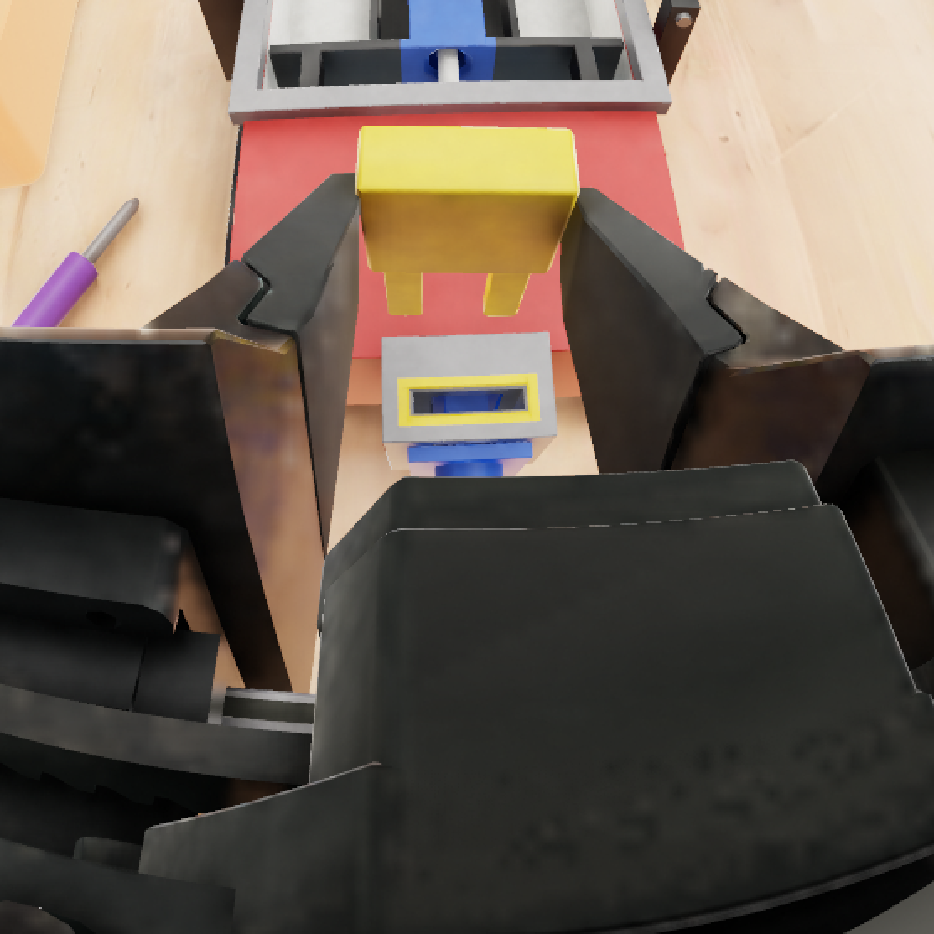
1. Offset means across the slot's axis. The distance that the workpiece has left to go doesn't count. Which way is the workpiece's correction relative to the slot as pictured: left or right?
Right
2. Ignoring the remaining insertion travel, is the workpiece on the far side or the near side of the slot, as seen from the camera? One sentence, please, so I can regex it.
It is on the far side.
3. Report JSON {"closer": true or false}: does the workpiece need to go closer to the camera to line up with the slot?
{"closer": true}
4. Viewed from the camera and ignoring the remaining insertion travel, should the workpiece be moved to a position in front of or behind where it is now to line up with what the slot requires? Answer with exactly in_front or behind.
in_front
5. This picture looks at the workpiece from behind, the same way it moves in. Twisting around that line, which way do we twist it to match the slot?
Counterclockwise.
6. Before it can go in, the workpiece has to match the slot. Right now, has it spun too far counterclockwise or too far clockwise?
clockwise
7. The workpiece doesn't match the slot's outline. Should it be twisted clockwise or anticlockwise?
anticlockwise
